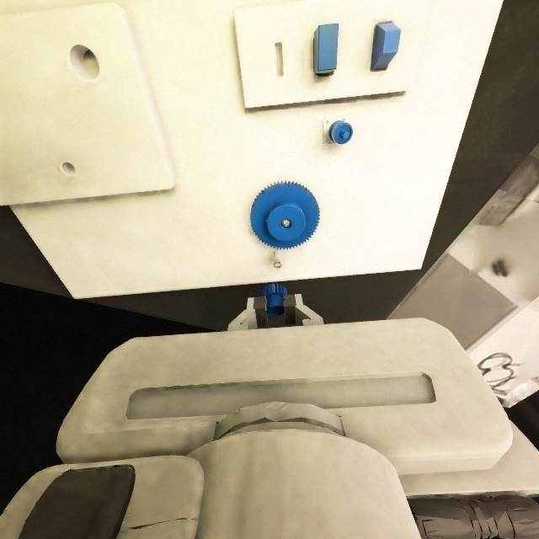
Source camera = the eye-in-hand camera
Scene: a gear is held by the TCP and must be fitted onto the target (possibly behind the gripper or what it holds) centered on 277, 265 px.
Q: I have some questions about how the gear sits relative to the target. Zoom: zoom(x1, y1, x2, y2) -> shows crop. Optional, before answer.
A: zoom(210, 230, 310, 330)
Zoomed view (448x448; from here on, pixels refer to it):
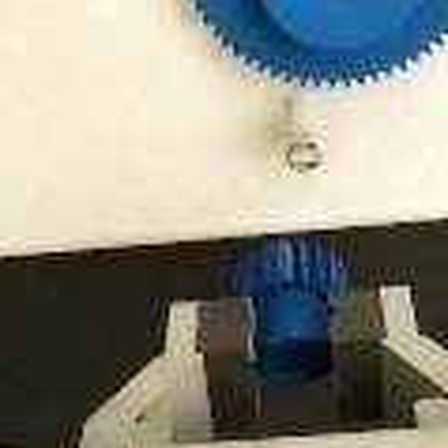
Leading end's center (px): (289, 275)
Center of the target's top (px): (304, 157)
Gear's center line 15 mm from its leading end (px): (292, 336)
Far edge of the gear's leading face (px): (293, 311)
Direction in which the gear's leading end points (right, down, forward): [-0.03, -0.68, 0.73]
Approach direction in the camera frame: [-0.02, -0.56, 0.83]
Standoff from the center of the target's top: 27.7 mm
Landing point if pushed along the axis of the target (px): (284, 194)

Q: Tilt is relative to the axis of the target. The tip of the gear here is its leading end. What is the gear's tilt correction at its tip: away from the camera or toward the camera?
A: The tip needs 9° away from the camera.

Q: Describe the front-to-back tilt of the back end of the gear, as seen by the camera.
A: Leaning away from the camera

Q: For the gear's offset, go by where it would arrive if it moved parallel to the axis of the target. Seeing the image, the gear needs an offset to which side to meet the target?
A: The right

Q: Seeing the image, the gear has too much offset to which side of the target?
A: The left

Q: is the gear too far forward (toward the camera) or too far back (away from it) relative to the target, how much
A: too far back, 9.0 mm

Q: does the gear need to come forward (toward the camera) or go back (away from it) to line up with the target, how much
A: forward, 9.0 mm
